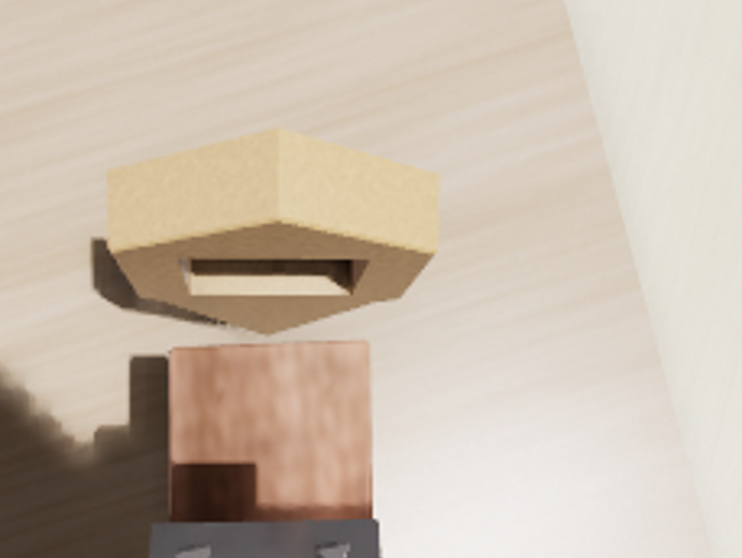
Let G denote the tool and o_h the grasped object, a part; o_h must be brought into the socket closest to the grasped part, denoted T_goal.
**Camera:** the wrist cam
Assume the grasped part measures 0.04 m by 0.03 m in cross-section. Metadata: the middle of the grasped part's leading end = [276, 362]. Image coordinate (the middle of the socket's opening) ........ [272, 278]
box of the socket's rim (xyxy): [177, 258, 370, 295]
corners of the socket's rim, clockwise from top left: [177, 258], [370, 259], [351, 295], [189, 294]
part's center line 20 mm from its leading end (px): [276, 454]
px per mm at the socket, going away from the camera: 1.2
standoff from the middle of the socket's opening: 0.0211 m
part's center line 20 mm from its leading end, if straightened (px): [276, 455]
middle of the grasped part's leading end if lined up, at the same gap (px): [273, 371]
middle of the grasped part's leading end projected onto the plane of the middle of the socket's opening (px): [275, 262]
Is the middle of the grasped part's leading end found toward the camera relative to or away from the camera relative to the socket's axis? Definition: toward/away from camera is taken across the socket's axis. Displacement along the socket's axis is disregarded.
toward
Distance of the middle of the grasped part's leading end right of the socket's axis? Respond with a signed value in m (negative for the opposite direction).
0.0007
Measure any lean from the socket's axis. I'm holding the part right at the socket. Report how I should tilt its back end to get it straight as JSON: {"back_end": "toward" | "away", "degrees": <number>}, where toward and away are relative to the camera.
{"back_end": "away", "degrees": 6}
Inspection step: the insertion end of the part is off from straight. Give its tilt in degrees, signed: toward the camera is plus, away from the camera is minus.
-6°
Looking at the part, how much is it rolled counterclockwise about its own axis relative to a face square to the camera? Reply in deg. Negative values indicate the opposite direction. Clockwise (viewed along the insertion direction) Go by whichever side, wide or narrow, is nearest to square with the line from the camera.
6
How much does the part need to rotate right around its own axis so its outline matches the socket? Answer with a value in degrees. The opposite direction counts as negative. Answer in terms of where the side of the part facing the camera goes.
8
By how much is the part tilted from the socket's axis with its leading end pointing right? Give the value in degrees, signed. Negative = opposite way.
0
